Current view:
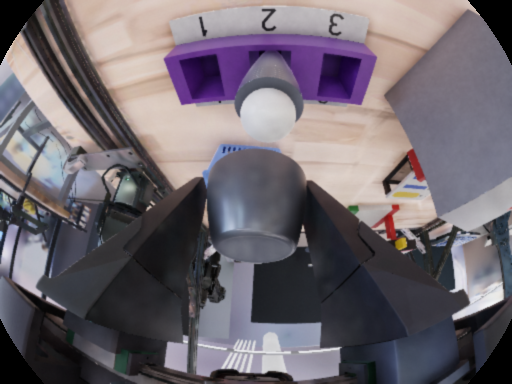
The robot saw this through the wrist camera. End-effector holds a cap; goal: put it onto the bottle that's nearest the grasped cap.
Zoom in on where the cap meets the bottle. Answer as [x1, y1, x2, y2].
[140, 90, 340, 290]
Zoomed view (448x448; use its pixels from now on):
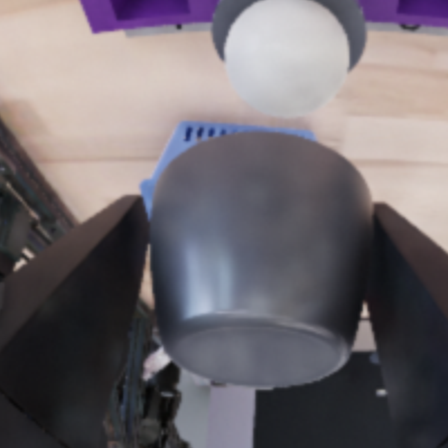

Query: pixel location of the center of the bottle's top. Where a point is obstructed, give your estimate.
(285, 99)

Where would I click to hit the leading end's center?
(262, 216)

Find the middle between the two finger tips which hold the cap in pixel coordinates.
(262, 209)

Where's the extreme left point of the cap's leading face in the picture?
(154, 213)

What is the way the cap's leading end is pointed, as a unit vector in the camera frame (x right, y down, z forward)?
[0.03, -0.78, 0.63]

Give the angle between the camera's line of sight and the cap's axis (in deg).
50

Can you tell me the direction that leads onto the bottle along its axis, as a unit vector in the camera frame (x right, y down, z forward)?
[0.05, -0.88, 0.47]

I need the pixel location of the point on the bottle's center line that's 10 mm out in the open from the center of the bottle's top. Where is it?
(284, 129)

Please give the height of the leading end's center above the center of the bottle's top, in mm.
33

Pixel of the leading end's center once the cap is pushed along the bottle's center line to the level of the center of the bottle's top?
(268, 100)

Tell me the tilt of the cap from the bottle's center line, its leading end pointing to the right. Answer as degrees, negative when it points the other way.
-1

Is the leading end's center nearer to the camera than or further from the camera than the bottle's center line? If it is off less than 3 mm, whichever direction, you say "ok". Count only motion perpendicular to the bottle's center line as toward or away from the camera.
ok

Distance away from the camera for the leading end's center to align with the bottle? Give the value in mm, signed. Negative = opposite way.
-1

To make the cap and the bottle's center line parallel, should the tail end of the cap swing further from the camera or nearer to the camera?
further

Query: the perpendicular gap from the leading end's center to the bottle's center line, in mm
4
